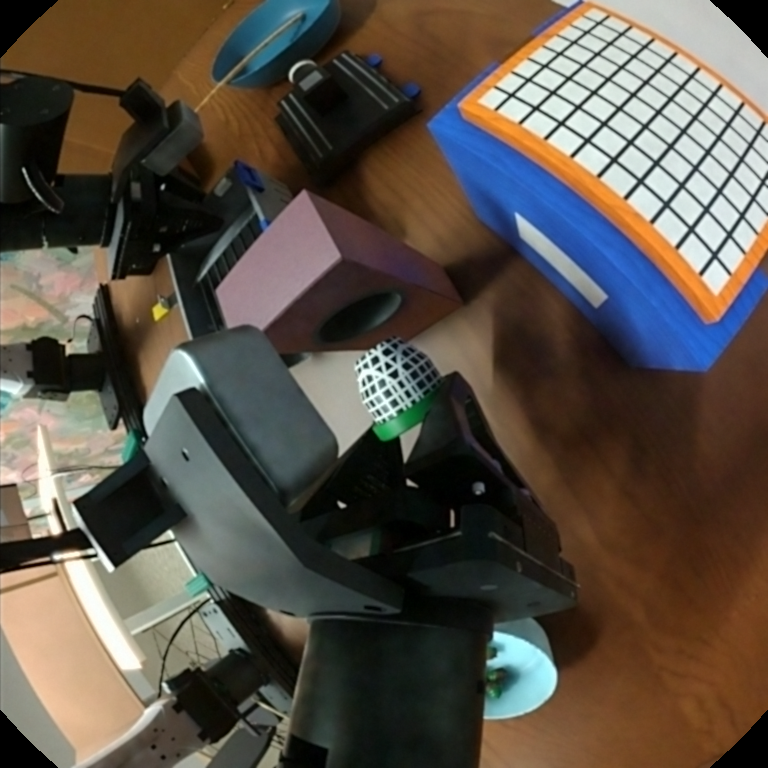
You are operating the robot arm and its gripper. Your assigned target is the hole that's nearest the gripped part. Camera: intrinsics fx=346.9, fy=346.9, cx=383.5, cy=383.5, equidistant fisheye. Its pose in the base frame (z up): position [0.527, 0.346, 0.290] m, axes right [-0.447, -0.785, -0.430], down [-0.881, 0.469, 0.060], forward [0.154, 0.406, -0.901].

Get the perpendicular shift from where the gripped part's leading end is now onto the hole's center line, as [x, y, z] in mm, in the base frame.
[0.0, -1.4, 2.1]

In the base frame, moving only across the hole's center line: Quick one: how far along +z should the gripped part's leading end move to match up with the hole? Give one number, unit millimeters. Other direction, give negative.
2.1

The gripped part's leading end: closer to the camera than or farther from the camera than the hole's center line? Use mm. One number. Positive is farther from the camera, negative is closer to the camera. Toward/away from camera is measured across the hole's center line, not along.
2.4

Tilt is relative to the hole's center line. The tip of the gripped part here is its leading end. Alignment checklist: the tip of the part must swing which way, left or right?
right

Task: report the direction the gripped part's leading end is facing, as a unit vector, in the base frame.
[0.98, 0.06, 0.21]

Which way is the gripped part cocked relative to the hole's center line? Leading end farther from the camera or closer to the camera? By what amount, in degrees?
10° closer

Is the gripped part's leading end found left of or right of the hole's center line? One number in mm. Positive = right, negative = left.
-0.5

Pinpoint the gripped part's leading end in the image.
(374,349)

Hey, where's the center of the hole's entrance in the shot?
(360,319)

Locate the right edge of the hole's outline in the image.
(400,298)

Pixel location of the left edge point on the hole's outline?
(320,340)

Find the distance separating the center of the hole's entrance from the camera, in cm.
17.0 cm

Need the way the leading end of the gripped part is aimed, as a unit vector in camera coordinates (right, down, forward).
[-0.57, -0.82, -0.02]

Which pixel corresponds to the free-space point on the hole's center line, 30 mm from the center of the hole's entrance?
(387,372)

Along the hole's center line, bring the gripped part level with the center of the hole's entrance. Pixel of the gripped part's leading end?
(360,321)

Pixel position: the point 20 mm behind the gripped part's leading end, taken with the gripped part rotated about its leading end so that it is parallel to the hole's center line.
(393,386)
